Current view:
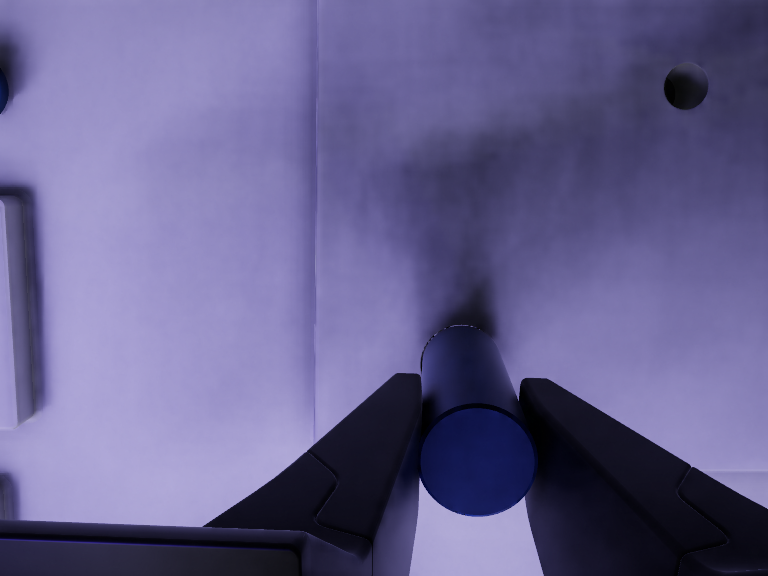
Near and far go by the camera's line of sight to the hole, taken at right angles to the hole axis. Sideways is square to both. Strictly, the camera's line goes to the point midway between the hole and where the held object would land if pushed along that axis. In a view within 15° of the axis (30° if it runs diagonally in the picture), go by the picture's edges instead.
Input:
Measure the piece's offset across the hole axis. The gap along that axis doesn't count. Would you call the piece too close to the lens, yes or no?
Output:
Yes

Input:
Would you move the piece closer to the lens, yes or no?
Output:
No

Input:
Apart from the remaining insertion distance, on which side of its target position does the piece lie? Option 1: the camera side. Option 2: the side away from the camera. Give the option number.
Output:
1

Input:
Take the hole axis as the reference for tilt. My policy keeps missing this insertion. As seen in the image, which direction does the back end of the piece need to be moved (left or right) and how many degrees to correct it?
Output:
Right, 5.9 degrees

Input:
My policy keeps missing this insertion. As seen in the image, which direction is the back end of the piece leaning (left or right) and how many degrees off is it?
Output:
Left, 5.9 degrees
